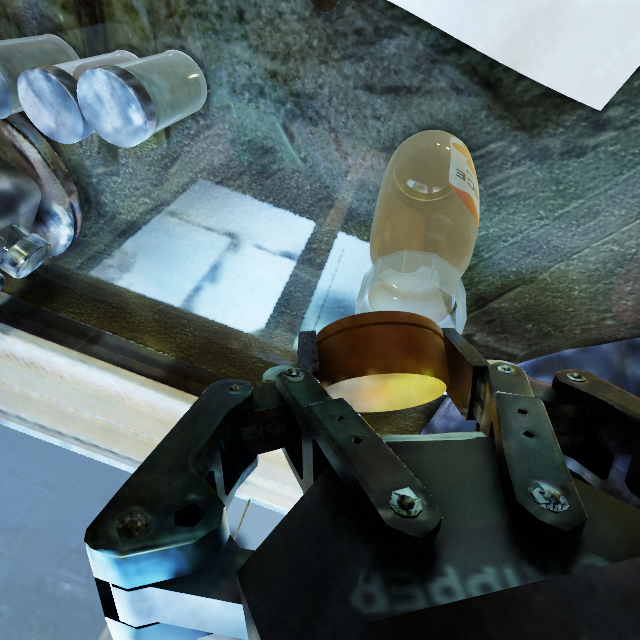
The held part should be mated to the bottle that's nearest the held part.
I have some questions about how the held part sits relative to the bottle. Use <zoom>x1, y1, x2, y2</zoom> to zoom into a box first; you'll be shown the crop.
<zoom>290, 210, 570, 490</zoom>
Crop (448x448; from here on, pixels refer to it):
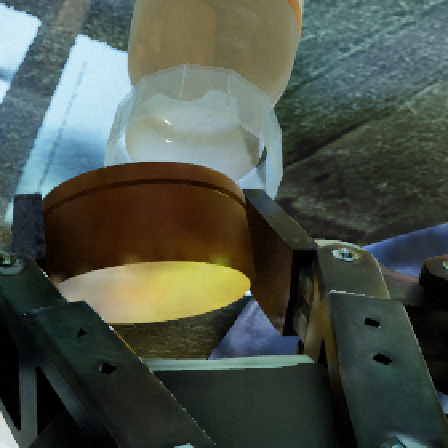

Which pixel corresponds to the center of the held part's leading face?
[137, 209]

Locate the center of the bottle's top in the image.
[188, 177]

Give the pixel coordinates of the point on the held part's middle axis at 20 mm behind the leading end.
[145, 282]

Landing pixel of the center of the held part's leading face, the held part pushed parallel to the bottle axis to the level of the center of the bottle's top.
[144, 176]

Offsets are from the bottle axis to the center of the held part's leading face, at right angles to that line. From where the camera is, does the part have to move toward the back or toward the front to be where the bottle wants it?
front

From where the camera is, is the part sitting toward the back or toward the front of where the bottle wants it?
back

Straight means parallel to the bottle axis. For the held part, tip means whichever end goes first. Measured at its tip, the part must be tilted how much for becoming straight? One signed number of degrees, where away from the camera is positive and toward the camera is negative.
+20°

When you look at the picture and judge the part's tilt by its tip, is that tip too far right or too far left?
The tip is too far left.

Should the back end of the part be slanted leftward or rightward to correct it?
It should be slanted leftward.
